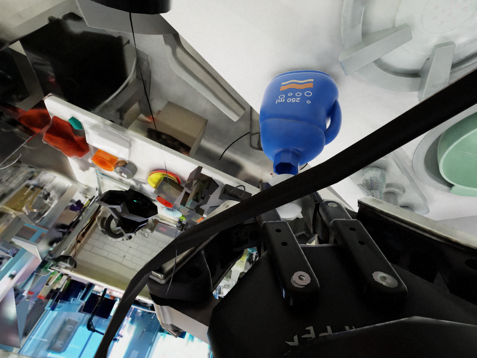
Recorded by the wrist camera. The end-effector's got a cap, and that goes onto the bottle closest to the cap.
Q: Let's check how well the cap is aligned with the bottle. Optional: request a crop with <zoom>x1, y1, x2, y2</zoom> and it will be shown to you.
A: <zoom>240, 140, 340, 240</zoom>
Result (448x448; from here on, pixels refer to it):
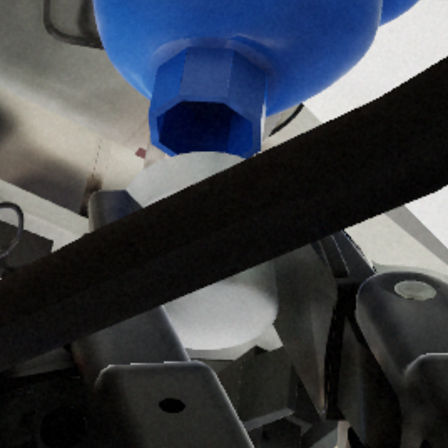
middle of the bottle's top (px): [204, 133]
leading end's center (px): [197, 199]
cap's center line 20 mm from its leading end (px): [213, 300]
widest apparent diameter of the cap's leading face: 153 px
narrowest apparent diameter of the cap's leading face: 94 px
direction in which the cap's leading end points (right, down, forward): [0.00, -0.76, 0.65]
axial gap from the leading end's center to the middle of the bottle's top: 11.2 mm
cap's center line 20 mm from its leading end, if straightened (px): [180, 301]
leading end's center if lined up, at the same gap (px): [196, 184]
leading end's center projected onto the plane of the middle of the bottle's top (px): [205, 148]

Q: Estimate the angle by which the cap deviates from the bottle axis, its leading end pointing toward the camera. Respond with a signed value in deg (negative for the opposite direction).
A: -4

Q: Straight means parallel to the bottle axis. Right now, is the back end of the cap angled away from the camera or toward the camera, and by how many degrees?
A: Toward the camera, 4 degrees

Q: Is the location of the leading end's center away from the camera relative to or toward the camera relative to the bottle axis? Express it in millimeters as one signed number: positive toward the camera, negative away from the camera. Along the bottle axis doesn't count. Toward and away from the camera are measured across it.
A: -4.1

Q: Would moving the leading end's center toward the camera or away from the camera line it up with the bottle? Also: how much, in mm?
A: toward, 4.1 mm

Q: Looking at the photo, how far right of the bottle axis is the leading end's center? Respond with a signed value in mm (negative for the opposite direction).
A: +0.6

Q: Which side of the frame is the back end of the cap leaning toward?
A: Right

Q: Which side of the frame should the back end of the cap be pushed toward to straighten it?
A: Left
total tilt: 15 deg
